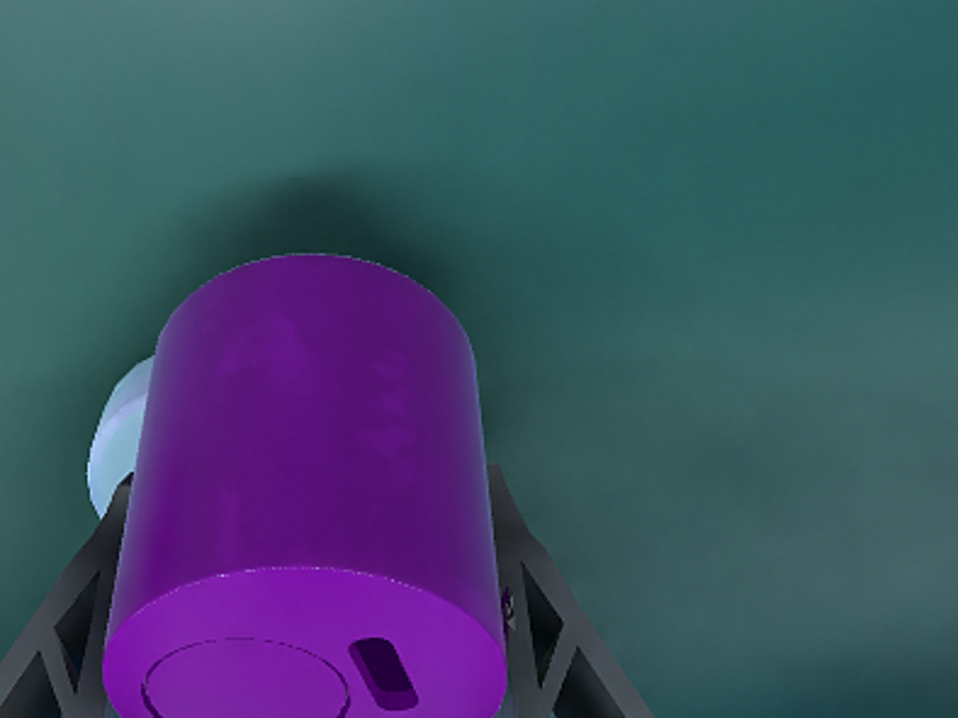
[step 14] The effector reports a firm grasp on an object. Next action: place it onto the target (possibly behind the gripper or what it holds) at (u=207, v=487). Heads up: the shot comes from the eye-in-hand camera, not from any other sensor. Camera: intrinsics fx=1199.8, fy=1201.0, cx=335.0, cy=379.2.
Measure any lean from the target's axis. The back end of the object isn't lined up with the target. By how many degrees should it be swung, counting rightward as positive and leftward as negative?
-2°
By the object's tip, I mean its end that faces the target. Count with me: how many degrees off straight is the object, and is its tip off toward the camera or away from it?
14 degrees, toward the camera.
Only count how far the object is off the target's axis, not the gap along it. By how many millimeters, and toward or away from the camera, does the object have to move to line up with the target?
15.8 mm away from the camera.
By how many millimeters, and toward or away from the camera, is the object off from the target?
15.8 mm toward the camera.
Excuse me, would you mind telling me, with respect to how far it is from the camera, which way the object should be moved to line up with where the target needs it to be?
Farther from the camera
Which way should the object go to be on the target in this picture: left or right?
left
